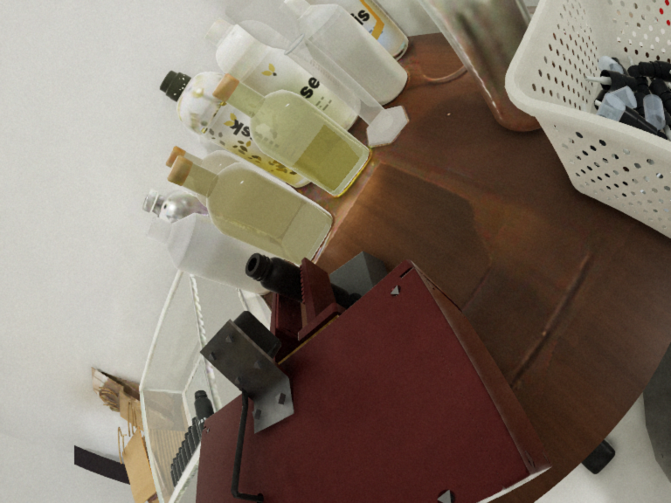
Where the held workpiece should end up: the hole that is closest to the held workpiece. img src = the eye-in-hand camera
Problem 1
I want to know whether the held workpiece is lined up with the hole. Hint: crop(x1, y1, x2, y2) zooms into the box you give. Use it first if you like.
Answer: crop(230, 210, 370, 350)
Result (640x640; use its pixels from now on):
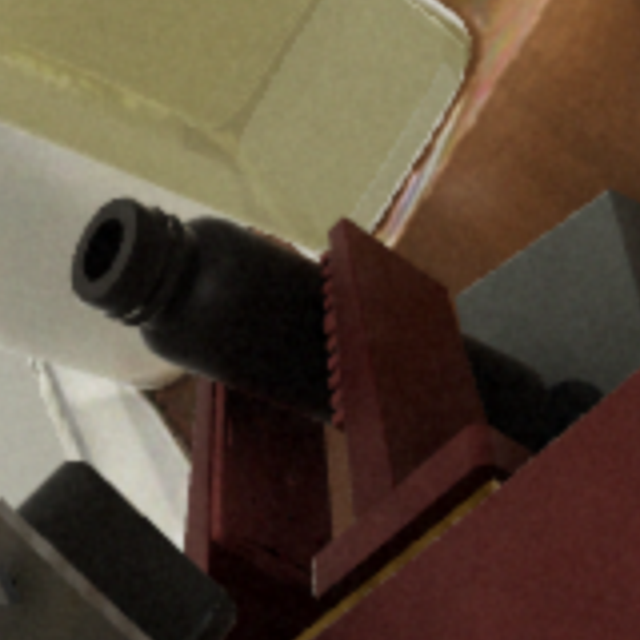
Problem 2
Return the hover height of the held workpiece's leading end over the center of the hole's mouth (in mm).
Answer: 9.2
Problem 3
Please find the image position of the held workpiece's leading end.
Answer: [503, 421]
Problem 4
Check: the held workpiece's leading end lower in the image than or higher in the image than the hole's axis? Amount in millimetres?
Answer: 0.5 mm higher
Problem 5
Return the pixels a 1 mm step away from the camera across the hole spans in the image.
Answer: 4.0
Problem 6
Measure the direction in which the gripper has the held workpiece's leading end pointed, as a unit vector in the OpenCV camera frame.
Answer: [0.64, 0.38, 0.66]
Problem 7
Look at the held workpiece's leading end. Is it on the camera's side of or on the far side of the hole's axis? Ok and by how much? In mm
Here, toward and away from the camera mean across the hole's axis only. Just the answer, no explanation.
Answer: 7.3 mm to the far side
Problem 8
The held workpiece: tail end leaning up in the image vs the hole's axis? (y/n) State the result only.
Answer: yes
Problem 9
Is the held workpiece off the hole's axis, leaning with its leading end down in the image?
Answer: yes
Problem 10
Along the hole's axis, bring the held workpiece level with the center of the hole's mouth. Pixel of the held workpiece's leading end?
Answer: [537, 431]
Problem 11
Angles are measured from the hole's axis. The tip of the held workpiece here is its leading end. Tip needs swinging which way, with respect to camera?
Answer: Toward the camera.
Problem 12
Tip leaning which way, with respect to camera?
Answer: Away from the camera.
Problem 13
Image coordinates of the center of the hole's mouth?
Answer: [564, 442]
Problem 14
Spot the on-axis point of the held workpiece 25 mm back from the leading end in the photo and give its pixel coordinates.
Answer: [409, 382]
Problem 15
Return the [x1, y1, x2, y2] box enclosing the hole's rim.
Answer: [516, 379, 615, 506]
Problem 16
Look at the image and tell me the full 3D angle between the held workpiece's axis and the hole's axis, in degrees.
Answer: 5
